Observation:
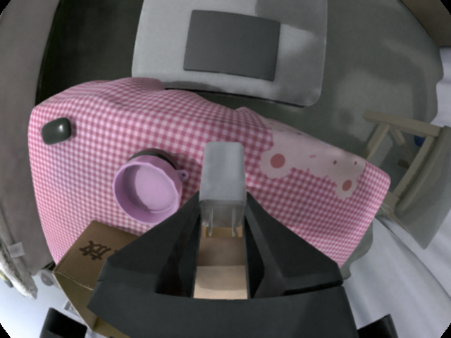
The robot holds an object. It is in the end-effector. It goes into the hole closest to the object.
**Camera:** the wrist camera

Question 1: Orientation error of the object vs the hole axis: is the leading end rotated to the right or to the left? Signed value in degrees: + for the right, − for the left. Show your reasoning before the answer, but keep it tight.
Leading end at [222, 200]
30 mm back along its center line: [223, 177]
If it were straight, that would be at [222, 162]
The difference has a component of 0.6 px to the right
At about 1.53 px/mm, that's 0.6 / 1.53 = 0.4 mm
Its tail end leans asin(0.4 / 30) = 1° that way, so its leading end points to the left
Answer: -1
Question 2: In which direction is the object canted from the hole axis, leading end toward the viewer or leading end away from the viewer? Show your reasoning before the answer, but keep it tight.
If it were straight, the object would be seen about 59° from end-on
It's seen about 29° from end-on
Its tail end leans 59 - 29 = 30° toward the viewer, so its leading end points away from the viewer
Answer: away
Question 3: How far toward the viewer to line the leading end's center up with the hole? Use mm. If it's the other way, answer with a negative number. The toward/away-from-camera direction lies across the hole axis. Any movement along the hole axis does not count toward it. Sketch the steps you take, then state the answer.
Leading end at [222, 200], hole at [222, 217]
Gap along the axis ≈ 16.3 mm
Pushed straight in, it lands at [222, 217]
Its miss has a component of 0.1 px away from the viewer
Scale that way ≈ 0.73 px/mm
Offset = 0.1 / 0.73 = 0.1 mm
Answer: 0.1
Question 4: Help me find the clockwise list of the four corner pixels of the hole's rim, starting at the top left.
[205, 202], [237, 202], [244, 236], [202, 237]
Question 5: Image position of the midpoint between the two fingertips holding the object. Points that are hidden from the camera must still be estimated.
[222, 198]
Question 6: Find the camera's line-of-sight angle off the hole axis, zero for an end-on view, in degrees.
54°
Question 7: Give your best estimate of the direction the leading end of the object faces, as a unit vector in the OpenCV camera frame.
[-0.03, 0.62, 0.78]
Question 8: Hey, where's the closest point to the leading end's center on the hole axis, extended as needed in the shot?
[222, 200]
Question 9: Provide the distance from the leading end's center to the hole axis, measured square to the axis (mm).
0.2 mm
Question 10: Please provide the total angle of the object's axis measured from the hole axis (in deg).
30°
